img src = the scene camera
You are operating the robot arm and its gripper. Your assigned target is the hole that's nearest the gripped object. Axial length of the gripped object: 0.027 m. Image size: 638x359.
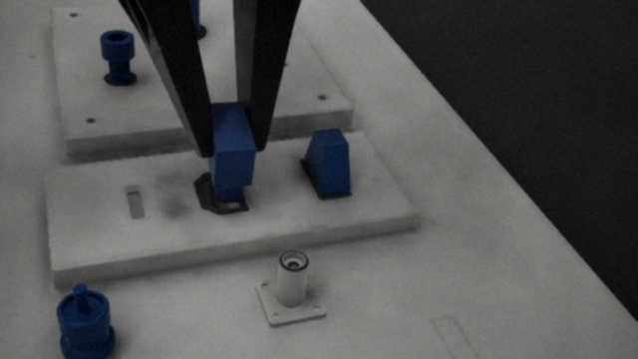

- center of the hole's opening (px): (219, 192)
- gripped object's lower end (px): (225, 183)
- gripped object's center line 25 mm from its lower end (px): (230, 129)
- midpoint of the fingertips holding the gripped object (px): (234, 153)
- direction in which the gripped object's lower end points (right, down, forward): [-0.15, 0.67, 0.73]
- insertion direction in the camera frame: [-0.09, 0.79, 0.60]
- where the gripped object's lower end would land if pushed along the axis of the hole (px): (224, 192)
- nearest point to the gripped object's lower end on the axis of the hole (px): (219, 183)
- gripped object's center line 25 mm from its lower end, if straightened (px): (226, 120)
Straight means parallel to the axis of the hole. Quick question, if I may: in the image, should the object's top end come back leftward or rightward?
It should come back 3° leftward.
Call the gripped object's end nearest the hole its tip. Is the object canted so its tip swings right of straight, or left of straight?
Left
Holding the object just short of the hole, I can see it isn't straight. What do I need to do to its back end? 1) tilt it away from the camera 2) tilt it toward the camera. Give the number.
1
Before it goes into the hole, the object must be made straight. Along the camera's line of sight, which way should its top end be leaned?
Away from the camera
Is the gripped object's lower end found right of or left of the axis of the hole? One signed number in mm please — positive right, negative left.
1.8
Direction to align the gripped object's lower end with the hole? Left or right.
left
